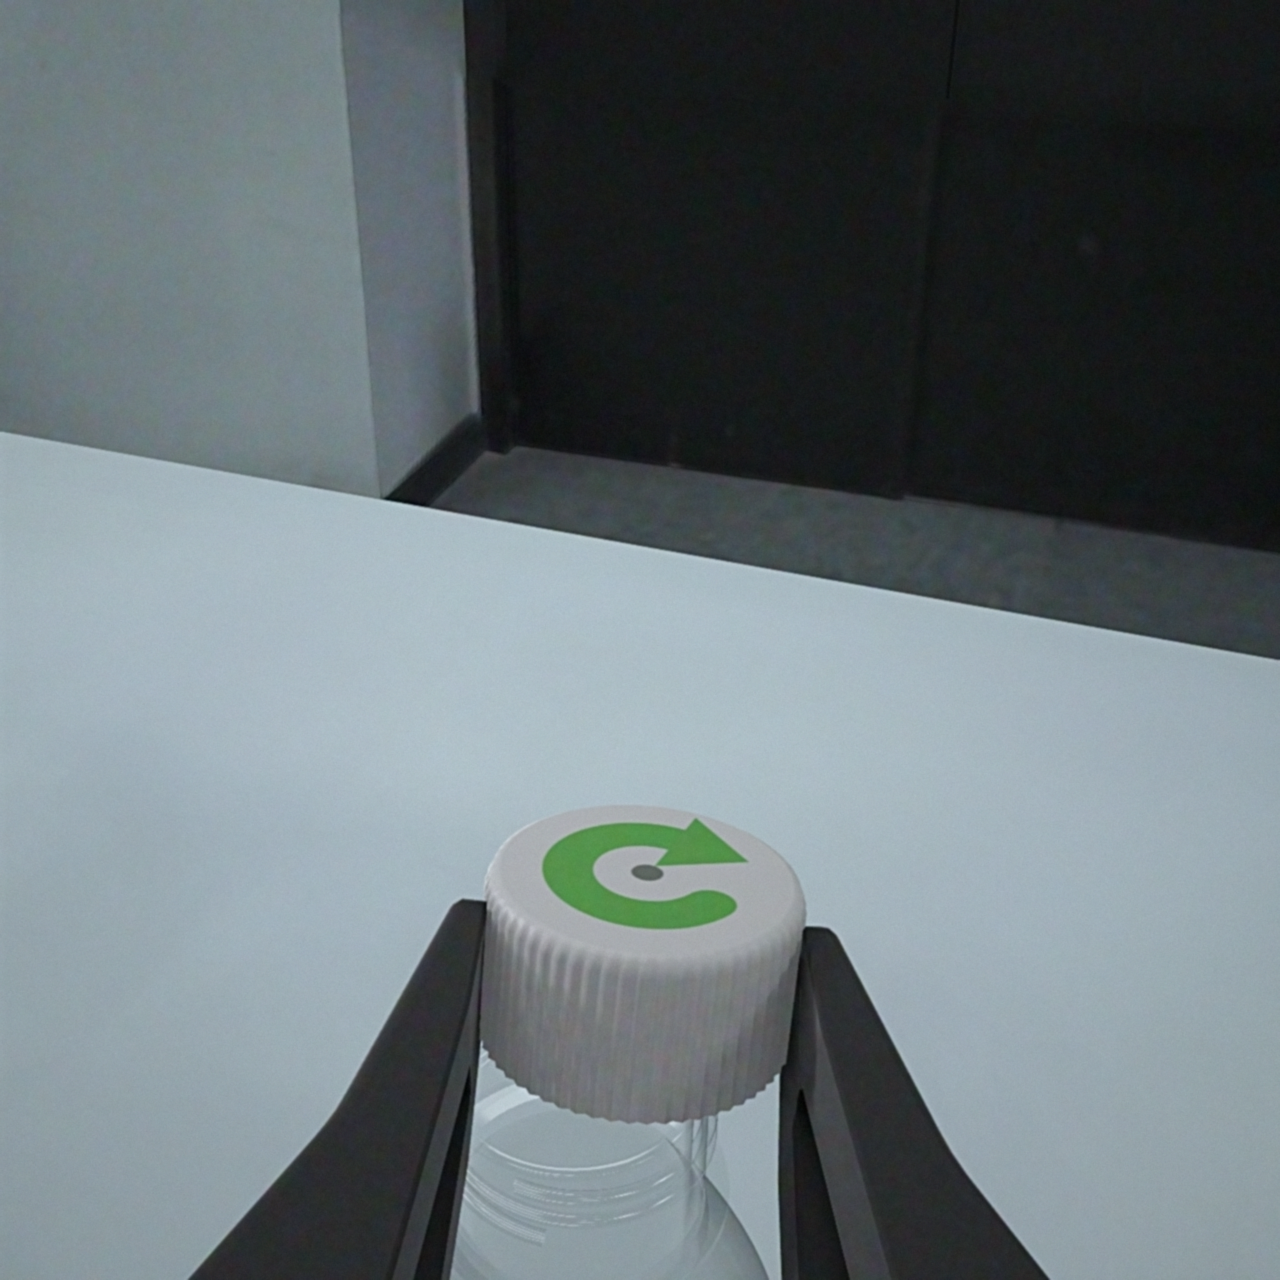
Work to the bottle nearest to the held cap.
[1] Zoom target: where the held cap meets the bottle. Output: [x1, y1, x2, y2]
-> [190, 620, 850, 1280]
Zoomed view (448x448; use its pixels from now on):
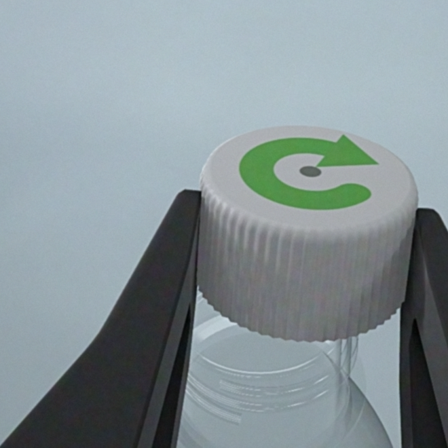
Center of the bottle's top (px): (261, 304)
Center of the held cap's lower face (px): (300, 272)
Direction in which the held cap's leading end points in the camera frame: [-0.08, 0.93, 0.35]
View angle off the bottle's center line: 44°
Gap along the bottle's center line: 4.9 mm
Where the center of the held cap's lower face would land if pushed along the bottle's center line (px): (300, 296)

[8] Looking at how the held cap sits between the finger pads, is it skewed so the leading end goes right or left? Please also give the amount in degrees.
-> 0°

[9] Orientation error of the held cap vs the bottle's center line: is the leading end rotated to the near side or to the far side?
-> Near side

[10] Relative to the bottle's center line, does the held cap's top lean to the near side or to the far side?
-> Far side

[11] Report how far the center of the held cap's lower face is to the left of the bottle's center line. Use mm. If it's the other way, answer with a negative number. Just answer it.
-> -5.9

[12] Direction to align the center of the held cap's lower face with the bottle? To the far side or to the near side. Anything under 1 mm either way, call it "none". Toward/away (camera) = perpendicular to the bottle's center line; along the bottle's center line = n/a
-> Near side

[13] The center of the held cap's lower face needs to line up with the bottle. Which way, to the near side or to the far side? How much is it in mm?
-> Near side, 1.6 mm

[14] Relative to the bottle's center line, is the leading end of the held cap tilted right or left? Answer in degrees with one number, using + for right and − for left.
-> -4
